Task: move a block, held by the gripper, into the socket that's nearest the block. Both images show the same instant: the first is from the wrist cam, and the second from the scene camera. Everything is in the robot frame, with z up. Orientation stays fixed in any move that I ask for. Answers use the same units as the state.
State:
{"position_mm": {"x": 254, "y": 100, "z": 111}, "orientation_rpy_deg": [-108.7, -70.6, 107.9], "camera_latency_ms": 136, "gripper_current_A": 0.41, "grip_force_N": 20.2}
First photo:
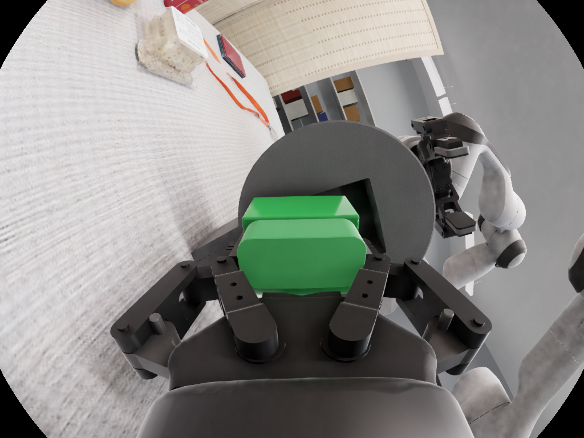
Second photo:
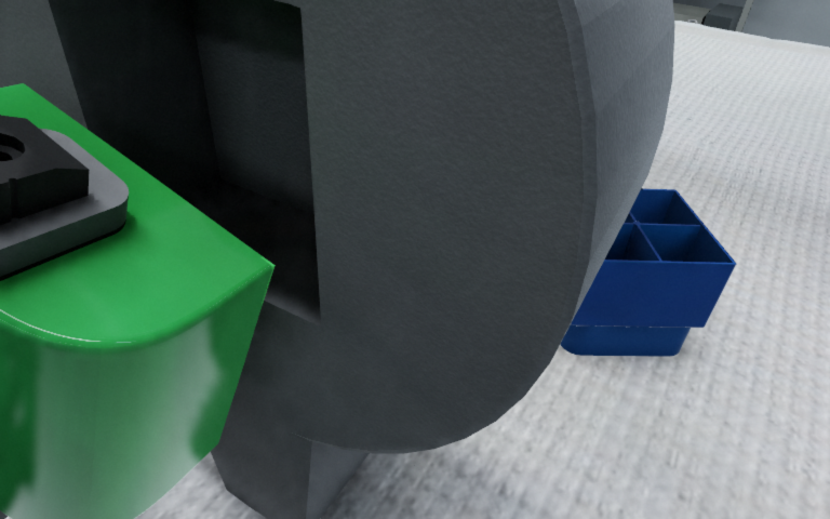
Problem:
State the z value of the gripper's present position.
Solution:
111
